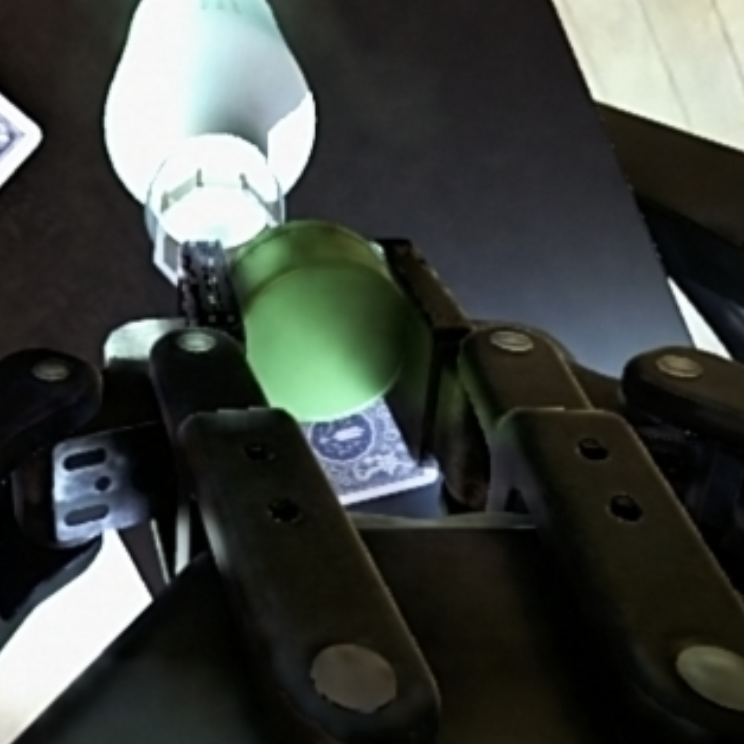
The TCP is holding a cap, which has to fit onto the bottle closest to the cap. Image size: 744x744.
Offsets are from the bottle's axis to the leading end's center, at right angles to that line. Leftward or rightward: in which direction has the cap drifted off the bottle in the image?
Rightward
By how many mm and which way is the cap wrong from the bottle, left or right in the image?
12.8 mm right
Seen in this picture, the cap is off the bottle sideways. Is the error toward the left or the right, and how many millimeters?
Toward the right, 12.8 mm
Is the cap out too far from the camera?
Yes
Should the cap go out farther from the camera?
No
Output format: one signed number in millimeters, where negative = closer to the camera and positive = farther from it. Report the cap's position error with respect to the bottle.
6.5
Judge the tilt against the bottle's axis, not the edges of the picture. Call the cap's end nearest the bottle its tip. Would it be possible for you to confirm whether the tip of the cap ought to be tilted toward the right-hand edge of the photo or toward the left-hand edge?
It ought to be tilted toward the right-hand edge.
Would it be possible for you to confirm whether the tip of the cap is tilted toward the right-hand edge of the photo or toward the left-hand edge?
It is tilted toward the left-hand edge.
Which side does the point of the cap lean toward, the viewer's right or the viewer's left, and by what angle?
The viewer's left, 4°
